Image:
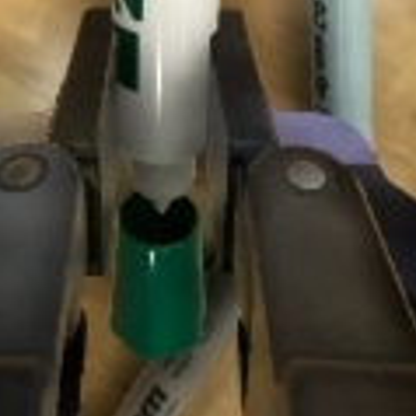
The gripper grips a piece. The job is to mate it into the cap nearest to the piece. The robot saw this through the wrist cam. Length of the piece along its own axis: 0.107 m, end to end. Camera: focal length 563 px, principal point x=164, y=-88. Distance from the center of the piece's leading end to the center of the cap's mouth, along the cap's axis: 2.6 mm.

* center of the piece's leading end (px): x=161, y=210
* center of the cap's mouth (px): x=158, y=215
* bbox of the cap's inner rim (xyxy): [121, 189, 196, 245]
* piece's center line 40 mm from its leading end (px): x=168, y=6
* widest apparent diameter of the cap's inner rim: 75 px
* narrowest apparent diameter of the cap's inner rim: 56 px
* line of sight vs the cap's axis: 49°
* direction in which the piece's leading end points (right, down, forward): [-0.03, 0.97, 0.23]
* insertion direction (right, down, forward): [-0.03, 0.97, 0.22]
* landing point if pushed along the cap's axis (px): x=160, y=223
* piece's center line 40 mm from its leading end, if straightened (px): x=166, y=5

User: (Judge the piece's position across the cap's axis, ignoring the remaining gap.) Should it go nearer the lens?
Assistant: No

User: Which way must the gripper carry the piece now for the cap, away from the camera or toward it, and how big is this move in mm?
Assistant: Away from the camera, 1.8 mm.

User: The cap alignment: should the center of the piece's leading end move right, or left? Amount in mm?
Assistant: left, 0.4 mm

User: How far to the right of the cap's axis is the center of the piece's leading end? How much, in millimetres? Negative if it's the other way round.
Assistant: 0.4
